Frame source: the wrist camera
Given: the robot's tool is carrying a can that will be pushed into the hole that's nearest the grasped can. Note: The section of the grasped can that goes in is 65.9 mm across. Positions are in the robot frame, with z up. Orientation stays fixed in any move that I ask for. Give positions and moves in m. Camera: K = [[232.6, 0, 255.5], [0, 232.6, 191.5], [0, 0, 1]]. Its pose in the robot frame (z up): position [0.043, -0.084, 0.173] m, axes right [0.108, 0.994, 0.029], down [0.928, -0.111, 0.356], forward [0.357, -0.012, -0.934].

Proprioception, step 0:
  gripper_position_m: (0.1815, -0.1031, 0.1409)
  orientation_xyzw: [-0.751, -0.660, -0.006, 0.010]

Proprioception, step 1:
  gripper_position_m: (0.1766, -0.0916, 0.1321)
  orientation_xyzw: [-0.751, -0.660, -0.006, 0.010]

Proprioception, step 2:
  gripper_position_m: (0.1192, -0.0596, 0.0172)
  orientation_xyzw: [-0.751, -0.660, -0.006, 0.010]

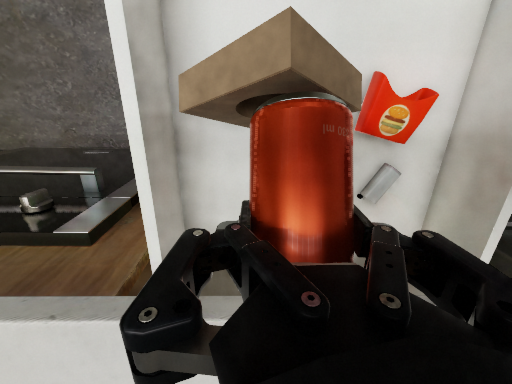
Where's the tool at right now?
(0.1192, -0.0596, 0.0172)

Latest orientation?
[-0.751, -0.660, -0.006, 0.010]

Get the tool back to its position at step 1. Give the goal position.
(0.1766, -0.0916, 0.1321)
